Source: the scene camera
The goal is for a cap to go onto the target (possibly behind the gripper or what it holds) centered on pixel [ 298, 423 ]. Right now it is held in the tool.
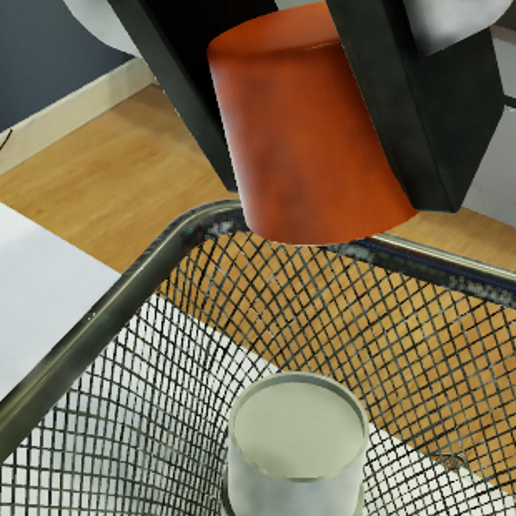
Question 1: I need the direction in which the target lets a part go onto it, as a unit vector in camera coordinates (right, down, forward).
[-0.03, 0.73, 0.68]

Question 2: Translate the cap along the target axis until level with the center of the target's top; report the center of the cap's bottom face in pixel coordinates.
(318, 380)

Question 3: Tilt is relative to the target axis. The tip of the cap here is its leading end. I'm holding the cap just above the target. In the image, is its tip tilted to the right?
Yes

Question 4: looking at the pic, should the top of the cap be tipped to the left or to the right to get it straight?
right

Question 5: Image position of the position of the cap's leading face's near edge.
(330, 245)

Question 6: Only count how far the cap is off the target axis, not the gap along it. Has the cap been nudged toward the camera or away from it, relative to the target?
Away from it

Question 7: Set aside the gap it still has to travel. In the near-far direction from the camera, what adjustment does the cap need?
Move it nearer the camera.

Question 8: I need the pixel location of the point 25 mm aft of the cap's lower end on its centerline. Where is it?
(307, 23)

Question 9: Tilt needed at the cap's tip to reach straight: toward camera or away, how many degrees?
Away, 10°

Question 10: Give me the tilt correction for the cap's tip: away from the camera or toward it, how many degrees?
Away from the camera, 10°

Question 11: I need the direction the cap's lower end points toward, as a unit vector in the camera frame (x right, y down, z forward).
[0.20, 0.83, 0.51]

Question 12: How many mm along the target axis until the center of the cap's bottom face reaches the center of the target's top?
38.5 mm

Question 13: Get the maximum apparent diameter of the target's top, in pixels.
142 px

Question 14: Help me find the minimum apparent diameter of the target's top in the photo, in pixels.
110 px
